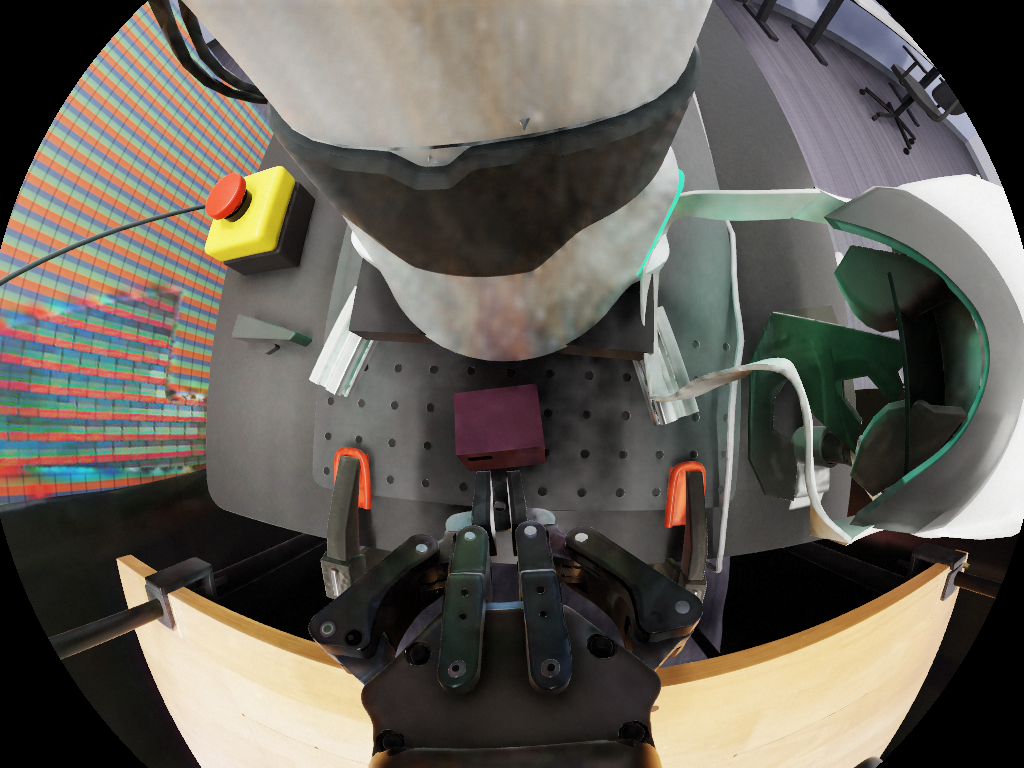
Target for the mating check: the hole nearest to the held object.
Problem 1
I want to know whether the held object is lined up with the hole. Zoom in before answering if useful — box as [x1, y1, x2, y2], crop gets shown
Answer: [400, 390, 550, 540]
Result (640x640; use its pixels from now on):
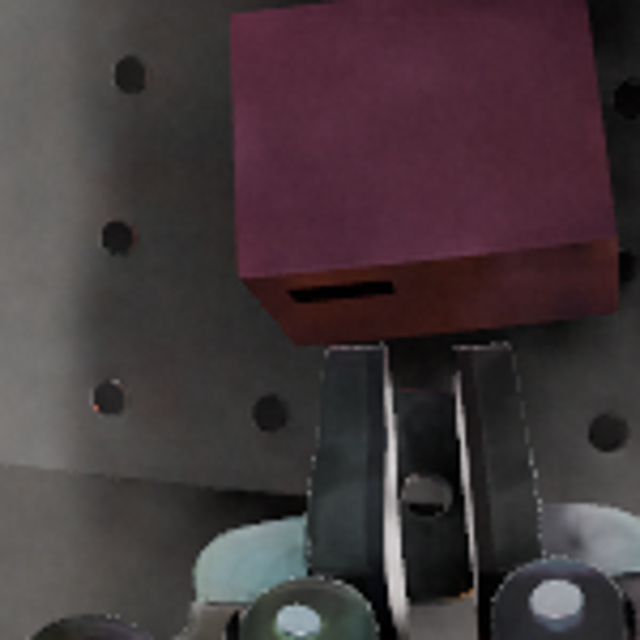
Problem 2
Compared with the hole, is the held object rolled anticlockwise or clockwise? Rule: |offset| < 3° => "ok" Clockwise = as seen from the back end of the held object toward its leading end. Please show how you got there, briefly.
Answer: Across its leading end, its midline runs from (375, 394) to (457, 391)
Matched to the hole, that would run from (375, 397) to (457, 389)
So it's rolled about 17° clockwise
Final answer: clockwise
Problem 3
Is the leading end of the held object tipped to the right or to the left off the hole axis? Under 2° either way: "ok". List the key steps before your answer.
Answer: Leading end at (416, 393)
20 mm back along its center line: (429, 557)
If it were straight, that would be at (430, 558)
The difference has a component of 0.5 px to the left
At about 8.66 px/mm, that's 0.5 / 8.66 = 0.1 mm
Its back end leans asin(0.1 / 20) = 0° that way
Final answer: ok
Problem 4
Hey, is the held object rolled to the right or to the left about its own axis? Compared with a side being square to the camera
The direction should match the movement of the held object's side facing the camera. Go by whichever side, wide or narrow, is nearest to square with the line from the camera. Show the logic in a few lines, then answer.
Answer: Across its leading end, its midline runs from (375, 394) to (457, 391)
Square to the camera, that would run from (374, 396) to (458, 390)
So it's rolled about 11° to the right
Final answer: right
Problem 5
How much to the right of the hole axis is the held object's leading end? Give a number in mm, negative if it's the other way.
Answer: 8.2
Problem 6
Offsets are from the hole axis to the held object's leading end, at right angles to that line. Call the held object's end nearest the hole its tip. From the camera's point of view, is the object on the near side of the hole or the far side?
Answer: The near side.
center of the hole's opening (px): (341, 291)
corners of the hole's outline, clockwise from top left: (285, 289), (389, 279), (397, 293), (296, 303)
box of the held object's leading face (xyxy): [372, 386, 461, 399]
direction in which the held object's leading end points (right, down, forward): [-0.09, -0.87, 0.48]
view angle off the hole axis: 74°
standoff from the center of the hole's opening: 15.7 mm
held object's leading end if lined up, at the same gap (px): (349, 411)
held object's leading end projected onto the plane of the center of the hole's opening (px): (406, 268)
